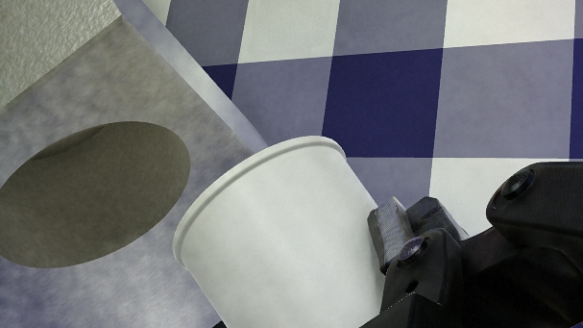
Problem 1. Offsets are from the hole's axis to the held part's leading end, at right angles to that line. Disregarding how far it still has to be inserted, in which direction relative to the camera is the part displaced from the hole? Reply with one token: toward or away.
away
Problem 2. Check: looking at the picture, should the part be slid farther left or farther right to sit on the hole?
Farther left
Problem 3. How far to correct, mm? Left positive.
32.1 mm
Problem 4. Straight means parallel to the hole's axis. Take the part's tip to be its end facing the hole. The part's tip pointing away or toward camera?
toward
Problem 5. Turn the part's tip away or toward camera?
away
